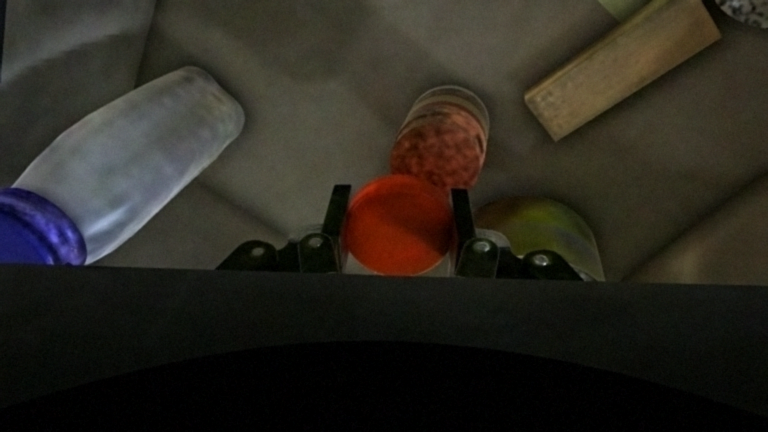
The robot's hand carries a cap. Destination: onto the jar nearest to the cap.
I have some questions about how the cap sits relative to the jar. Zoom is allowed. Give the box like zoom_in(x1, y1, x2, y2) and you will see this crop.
zoom_in(310, 70, 520, 280)
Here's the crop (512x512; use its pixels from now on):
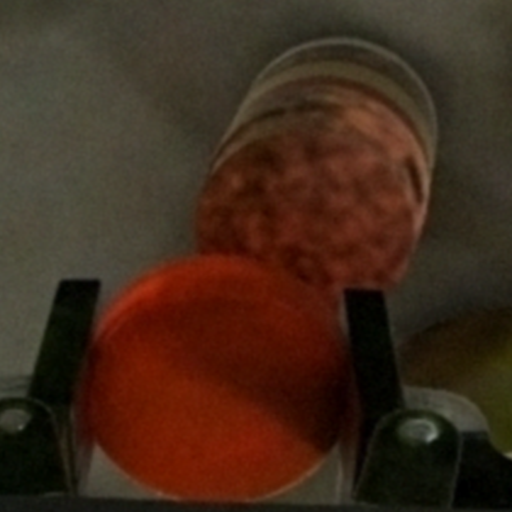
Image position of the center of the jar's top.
(302, 234)
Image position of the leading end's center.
(218, 369)
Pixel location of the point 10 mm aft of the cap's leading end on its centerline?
(216, 404)
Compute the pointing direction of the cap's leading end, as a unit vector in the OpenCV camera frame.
[0.06, -0.54, 0.84]
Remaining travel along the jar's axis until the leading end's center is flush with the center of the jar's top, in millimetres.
30.5 mm
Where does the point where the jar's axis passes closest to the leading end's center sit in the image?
(279, 322)
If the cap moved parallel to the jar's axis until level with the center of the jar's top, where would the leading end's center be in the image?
(247, 278)
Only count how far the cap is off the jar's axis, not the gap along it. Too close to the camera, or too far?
Too far.
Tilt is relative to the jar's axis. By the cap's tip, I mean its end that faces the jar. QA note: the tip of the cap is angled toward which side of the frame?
Left
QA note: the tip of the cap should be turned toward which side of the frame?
Right
